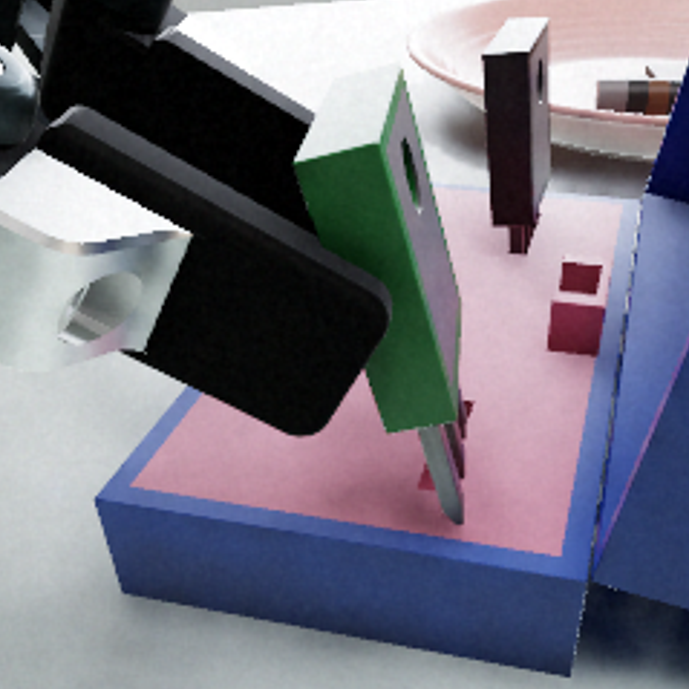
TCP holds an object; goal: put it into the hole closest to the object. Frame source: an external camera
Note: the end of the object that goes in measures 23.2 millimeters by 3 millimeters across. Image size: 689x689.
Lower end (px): [461, 478]
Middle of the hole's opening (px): [447, 442]
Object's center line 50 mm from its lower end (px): [362, 142]
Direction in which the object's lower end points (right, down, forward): [0.25, 0.75, 0.61]
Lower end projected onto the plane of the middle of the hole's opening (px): [461, 484]
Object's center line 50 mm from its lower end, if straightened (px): [474, 128]

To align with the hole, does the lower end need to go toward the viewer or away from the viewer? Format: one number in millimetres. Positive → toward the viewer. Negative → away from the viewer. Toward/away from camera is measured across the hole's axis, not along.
-11

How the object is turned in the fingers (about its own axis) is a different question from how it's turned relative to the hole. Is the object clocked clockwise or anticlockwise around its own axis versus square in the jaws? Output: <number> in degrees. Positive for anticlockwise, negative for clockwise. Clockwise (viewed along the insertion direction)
2

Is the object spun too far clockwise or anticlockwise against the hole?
anticlockwise

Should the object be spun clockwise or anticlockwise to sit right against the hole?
clockwise

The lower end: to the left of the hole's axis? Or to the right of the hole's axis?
Right
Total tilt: 15 degrees
